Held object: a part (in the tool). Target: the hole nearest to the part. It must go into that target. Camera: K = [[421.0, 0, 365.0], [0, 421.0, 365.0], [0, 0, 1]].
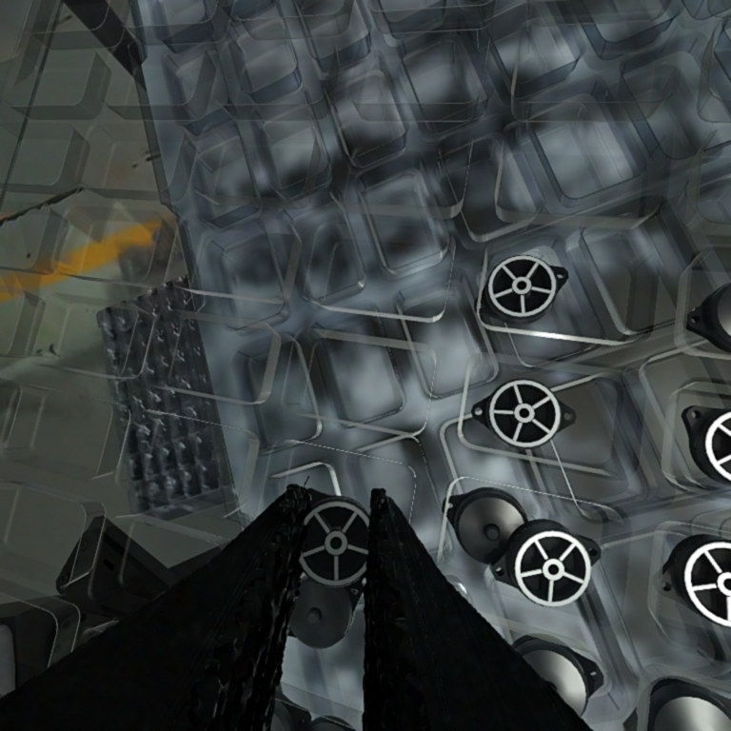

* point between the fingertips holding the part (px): (338, 512)
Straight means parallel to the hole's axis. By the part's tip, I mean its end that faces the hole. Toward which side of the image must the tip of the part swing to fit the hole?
Right
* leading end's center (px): (336, 537)
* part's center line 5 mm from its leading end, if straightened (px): (329, 542)
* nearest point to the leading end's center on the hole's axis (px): (318, 507)
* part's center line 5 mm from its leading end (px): (336, 541)
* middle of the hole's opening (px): (335, 498)
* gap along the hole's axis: 14 mm
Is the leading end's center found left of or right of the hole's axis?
right
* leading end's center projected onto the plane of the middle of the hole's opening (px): (351, 525)
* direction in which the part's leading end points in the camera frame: [-0.05, 0.21, 0.98]
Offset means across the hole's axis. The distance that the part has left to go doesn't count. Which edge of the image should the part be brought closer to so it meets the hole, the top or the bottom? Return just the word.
top
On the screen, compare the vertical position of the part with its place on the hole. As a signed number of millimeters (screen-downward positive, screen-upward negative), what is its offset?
+7 mm
